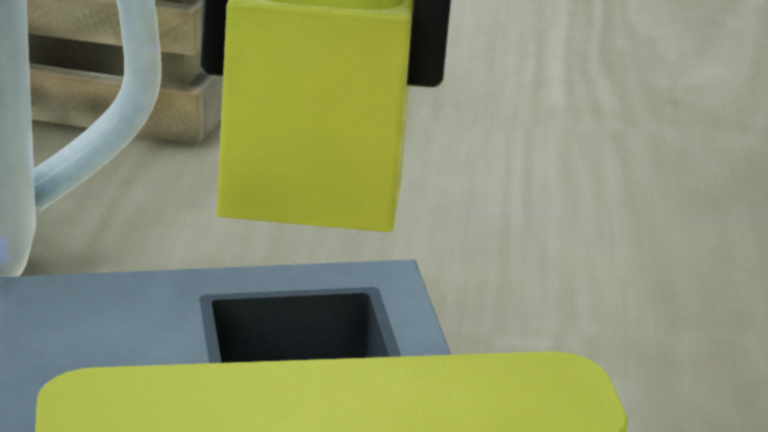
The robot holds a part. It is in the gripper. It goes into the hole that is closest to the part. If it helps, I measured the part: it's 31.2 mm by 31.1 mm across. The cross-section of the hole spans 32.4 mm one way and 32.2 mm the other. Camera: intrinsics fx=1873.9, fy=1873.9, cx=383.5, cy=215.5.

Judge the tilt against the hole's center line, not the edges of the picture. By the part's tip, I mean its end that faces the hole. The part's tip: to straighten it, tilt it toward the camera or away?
Away, by 8°.
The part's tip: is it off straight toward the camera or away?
Toward, by 8°.
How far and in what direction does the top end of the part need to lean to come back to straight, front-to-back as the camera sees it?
8° toward the camera
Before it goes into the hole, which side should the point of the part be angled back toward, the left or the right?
It should be angled back toward the right.
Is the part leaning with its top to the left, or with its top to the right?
Top to the right
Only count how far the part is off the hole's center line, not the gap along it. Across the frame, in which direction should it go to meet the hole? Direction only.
left
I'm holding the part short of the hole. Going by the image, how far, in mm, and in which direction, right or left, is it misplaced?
2 mm, right
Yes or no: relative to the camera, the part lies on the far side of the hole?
No
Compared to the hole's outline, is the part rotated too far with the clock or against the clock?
with
